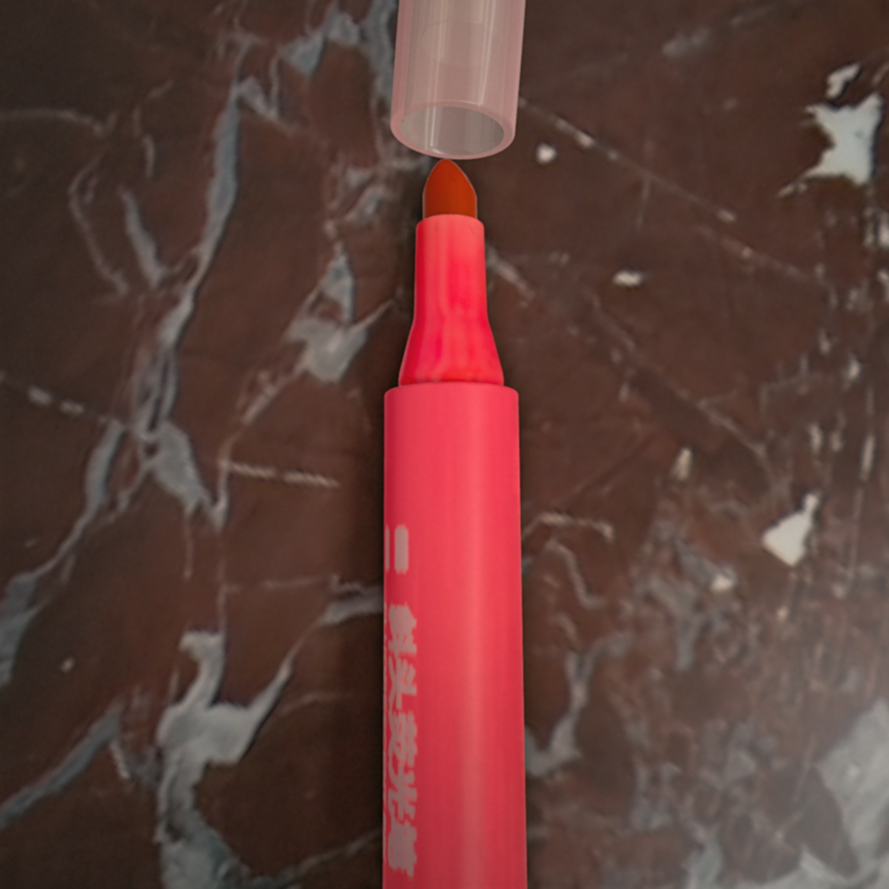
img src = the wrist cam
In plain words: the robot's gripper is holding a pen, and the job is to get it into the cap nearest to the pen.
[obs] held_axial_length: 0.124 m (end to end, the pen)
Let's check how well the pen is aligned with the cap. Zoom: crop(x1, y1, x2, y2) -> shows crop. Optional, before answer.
crop(250, 70, 670, 490)
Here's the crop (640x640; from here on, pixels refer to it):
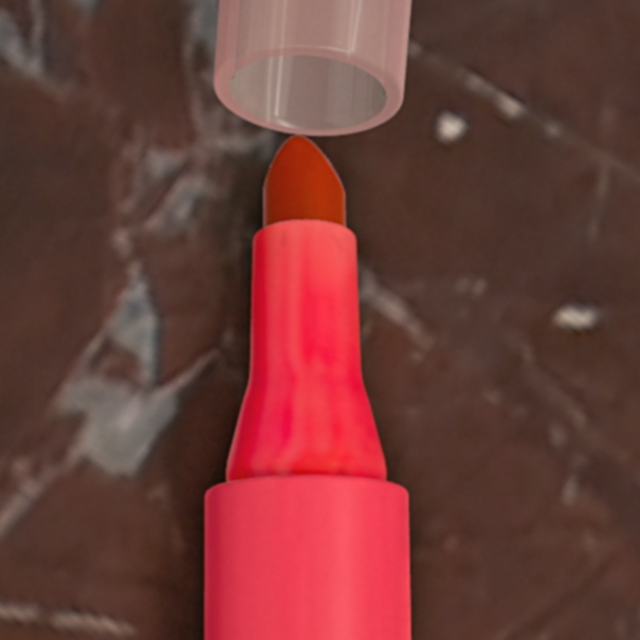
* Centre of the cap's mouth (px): [307, 94]
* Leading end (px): [303, 147]
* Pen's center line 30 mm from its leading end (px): [306, 544]
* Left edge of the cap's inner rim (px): [232, 88]
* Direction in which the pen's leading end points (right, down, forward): [-0.01, -0.99, 0.11]
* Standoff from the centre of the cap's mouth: 4 mm
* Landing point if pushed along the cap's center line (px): [308, 95]
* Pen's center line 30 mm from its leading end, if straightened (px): [272, 543]
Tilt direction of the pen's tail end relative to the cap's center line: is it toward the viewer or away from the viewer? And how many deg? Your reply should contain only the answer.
Toward, 1°
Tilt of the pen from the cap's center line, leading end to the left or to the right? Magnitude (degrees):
Left, 5°
